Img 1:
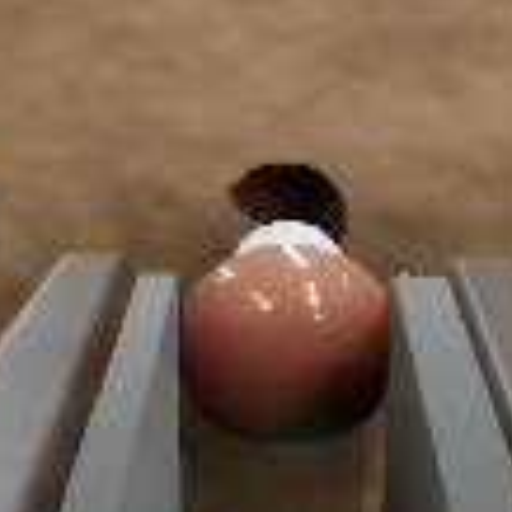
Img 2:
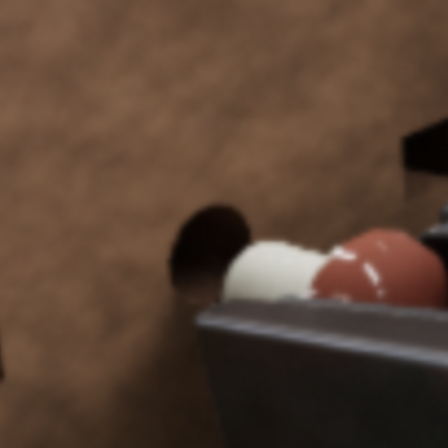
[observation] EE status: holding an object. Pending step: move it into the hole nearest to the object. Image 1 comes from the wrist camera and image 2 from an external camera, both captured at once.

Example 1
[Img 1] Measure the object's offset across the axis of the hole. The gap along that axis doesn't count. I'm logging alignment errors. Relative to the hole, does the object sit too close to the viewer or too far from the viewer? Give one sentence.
It sits too far from the viewer.
